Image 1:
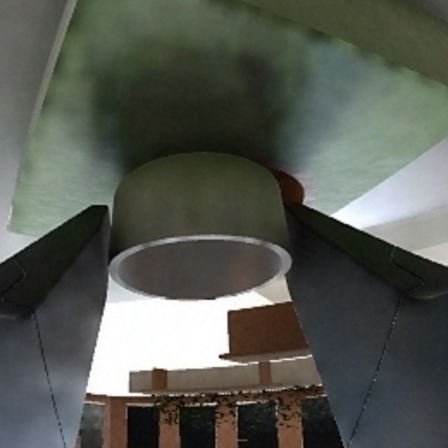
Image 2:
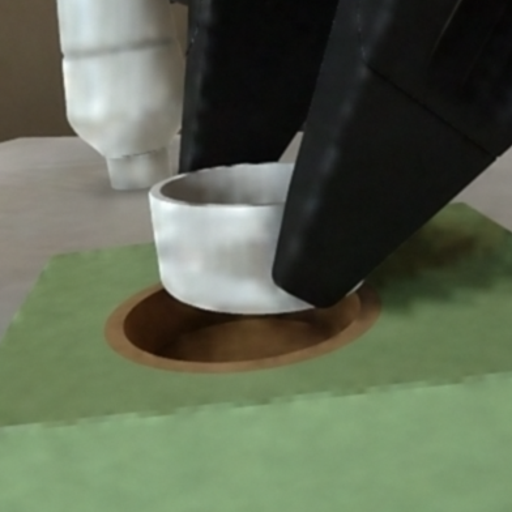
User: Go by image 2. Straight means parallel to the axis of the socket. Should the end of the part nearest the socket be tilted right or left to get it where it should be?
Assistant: right
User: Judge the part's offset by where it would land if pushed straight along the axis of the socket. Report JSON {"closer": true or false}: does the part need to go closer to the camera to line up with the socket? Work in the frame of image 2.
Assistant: {"closer": true}
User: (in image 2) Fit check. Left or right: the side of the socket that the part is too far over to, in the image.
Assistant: Right
